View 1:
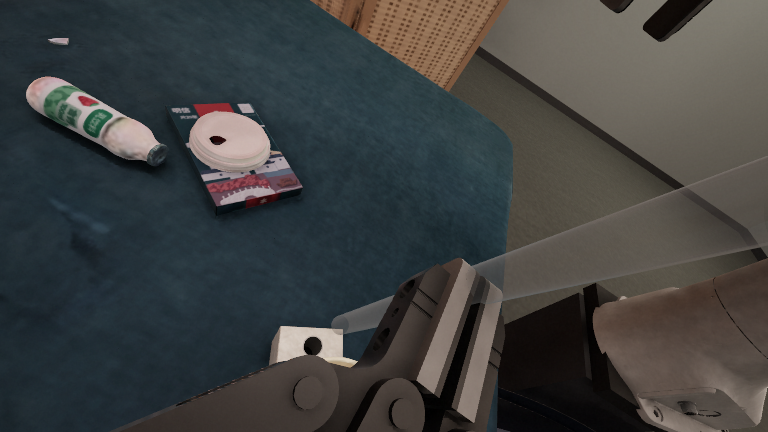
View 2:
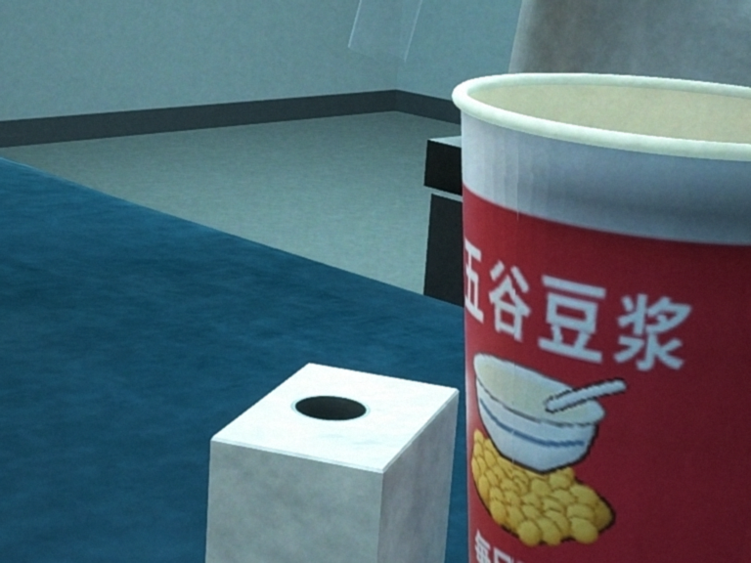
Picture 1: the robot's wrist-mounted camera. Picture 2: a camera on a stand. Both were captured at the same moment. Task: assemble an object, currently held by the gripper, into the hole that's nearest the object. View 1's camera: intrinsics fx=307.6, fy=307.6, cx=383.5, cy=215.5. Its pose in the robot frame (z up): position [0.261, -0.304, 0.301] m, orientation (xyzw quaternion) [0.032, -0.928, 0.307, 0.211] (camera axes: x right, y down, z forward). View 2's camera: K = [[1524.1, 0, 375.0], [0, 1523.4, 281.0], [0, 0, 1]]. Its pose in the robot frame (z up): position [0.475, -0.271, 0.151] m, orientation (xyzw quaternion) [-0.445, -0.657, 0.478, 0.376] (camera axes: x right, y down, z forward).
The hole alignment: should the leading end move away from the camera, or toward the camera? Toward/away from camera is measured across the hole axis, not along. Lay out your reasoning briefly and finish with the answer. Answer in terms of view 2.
View 2: leading end at (376, 53), hole at (330, 408)
View 1: leading end at (340, 325), hole at (312, 346)
Let g be the gap along the axis, d the offset away from view 2's camera, and s the offset to the right in view 2
s ≈ 4.4 mm
In view 2 it looks 66.3 mm out along the axis: 0.94 g + 0.34 d = 66.3
In view 1 it looks 18.9 mm out along the axis: 0.32 g + 0.84 d - 0.45 s = 18.9
Solving: g = 71.4 mm, d = -2.3 mm
Answer: Away
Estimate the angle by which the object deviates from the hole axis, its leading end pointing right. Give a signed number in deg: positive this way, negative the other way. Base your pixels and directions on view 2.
-11
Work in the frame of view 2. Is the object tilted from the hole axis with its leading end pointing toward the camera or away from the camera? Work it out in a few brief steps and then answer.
If it were straight, the object would be seen about 83° from end-on
It's seen about 81° from end-on
Its back end leans 83 - 81 = 2° toward the camera, so its leading end points away from the camera
Answer: Away
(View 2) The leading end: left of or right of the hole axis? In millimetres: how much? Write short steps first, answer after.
Leading end at (376, 53), hole at (330, 408)
Gap along the axis ≈ 71.3 mm
Pushed straight in, it lands at (352, 412)
Its miss has a component of 21.8 px right
Scale that way ≈ 5.01 px/mm
Offset = 21.8 / 5.01 = 4.4 mm
Answer: Right, 4.4 mm
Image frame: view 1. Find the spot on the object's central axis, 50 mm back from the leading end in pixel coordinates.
(373, 315)
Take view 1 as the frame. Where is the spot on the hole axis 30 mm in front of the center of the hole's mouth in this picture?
(323, 335)
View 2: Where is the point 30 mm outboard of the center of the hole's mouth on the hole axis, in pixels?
(340, 263)
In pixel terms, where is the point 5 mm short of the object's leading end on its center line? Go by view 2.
(383, 27)
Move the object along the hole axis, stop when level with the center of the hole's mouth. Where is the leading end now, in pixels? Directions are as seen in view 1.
(311, 352)
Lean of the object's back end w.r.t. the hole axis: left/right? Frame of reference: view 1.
Right
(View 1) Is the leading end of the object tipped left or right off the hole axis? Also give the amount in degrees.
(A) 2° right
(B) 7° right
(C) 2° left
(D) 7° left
C
